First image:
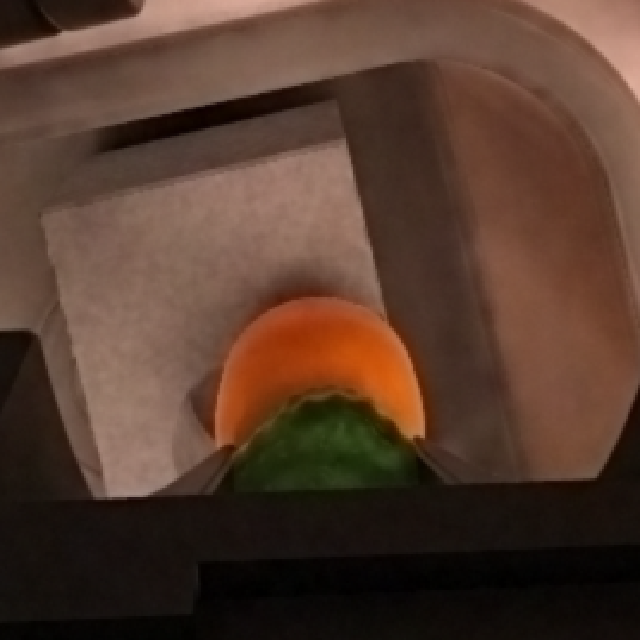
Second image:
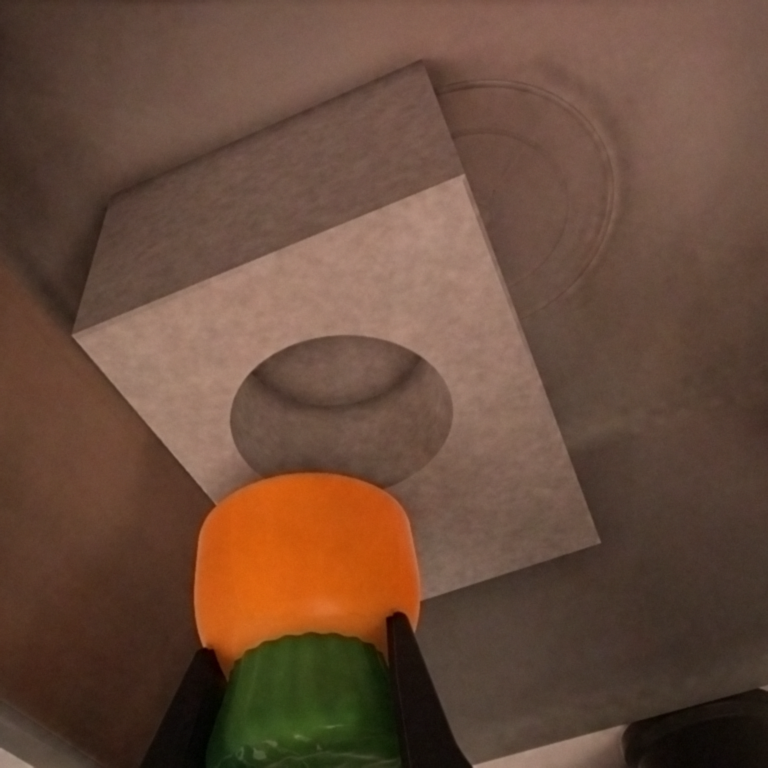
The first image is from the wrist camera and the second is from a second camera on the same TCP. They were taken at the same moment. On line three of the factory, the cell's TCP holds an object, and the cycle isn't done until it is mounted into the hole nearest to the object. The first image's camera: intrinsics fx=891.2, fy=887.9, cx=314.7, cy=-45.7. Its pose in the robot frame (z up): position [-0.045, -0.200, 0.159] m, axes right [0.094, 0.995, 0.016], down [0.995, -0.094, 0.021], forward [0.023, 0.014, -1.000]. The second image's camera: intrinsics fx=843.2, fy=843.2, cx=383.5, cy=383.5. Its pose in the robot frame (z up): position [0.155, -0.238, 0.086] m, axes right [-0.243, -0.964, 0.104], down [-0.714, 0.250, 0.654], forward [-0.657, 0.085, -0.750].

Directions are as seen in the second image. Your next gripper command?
Tilt the object's tail end 3.9° towards the camera, pivoting on its leading end. Move the object 7.8 mm right and 17.4 mm towards the camera. Then push it straight in.
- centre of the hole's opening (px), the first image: [266, 444]
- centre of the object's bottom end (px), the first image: [318, 392]
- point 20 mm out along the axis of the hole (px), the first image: [262, 508]
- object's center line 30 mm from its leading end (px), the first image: [321, 476]
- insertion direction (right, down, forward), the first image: [-0.02, -0.02, 1.00]
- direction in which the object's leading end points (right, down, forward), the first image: [-0.01, 0.05, 1.00]
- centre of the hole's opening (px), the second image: [342, 422]
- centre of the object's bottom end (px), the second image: [305, 537]
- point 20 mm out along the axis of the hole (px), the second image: [351, 511]
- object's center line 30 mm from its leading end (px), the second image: [316, 702]
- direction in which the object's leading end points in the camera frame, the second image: [-0.12, -0.70, 0.70]
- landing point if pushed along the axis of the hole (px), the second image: [303, 493]
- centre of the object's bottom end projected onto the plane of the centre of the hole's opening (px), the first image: [317, 366]
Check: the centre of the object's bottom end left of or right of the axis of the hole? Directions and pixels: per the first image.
right
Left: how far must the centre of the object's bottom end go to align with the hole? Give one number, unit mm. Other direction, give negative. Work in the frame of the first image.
+10.1
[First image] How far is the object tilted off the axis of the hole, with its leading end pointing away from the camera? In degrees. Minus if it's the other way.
+4.0
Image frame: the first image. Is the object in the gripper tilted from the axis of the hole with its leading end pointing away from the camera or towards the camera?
away
